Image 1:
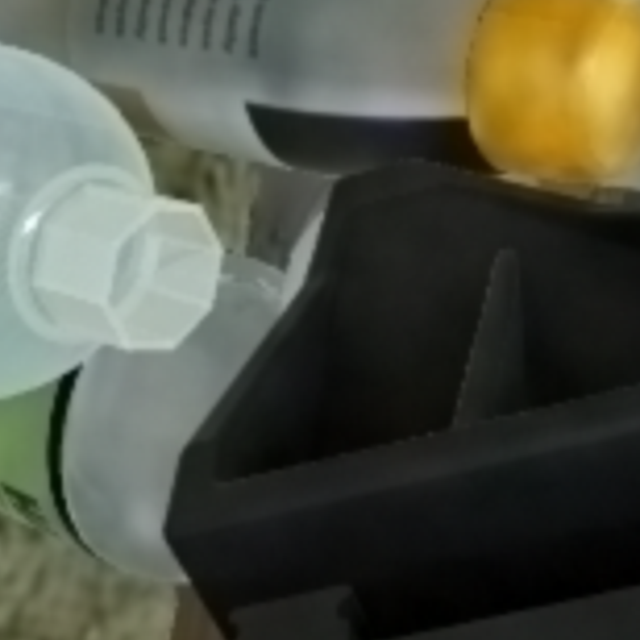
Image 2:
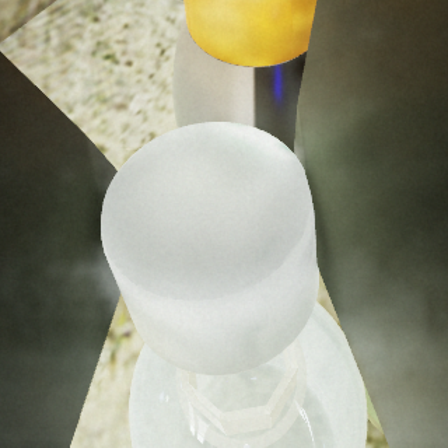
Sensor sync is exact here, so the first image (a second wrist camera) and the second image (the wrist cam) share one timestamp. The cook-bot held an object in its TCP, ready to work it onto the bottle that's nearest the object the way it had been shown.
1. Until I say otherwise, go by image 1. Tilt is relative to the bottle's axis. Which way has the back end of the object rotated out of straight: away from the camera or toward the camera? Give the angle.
Away from the camera, 4.8°
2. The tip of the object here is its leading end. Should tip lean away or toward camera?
away
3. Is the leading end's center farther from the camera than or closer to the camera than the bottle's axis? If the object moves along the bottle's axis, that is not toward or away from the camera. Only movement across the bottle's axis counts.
Farther
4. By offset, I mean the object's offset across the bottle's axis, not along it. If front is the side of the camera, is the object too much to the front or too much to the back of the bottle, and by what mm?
Too much to the back, 1.8 mm.
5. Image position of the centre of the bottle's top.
(164, 276)
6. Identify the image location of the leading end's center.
(343, 310)
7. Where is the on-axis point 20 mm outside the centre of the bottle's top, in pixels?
(260, 304)
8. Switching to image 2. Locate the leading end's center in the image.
(222, 273)
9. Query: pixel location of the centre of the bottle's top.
(236, 350)
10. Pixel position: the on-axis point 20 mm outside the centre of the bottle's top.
(229, 319)
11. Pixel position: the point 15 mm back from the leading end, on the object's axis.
(208, 213)
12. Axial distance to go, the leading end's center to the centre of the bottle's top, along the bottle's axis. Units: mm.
33.0 mm
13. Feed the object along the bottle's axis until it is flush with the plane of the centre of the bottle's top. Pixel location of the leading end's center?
(235, 334)
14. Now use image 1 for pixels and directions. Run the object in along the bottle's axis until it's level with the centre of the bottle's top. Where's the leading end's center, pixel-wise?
(178, 263)
